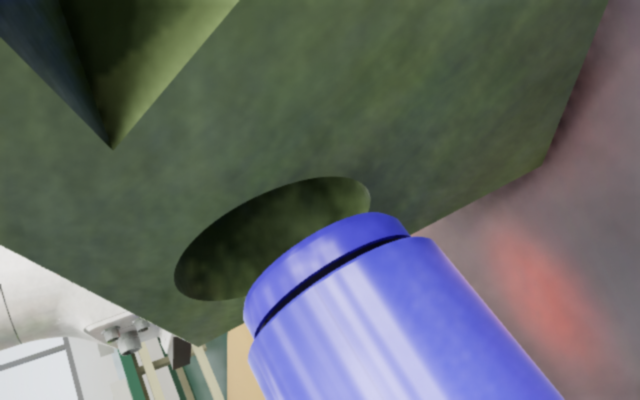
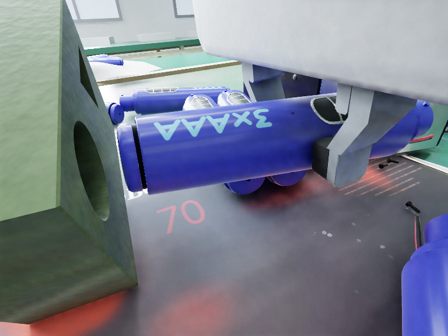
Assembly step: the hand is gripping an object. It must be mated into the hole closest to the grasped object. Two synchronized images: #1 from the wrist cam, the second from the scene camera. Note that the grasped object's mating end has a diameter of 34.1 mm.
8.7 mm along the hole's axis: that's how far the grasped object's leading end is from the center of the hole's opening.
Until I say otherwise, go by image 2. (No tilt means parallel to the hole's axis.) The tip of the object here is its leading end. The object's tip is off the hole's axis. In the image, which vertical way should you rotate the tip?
Down
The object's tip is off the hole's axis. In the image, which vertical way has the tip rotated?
Up
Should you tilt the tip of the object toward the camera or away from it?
away
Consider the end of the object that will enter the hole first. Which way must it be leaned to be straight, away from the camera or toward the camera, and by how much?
Away from the camera, 3°
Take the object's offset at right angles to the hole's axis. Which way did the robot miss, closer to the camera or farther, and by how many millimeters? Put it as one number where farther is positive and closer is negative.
+7.8 mm
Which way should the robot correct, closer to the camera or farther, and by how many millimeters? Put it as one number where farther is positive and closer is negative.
-7.8 mm
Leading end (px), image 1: x=316, y=261
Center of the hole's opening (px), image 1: x=277, y=244
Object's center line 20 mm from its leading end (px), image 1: x=390, y=376
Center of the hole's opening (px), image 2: x=94, y=171
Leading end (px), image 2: x=120, y=159
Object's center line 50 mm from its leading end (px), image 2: x=235, y=143
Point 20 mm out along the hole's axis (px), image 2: x=151, y=158
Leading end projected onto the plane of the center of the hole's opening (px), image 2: x=97, y=164
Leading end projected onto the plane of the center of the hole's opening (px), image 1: x=293, y=216
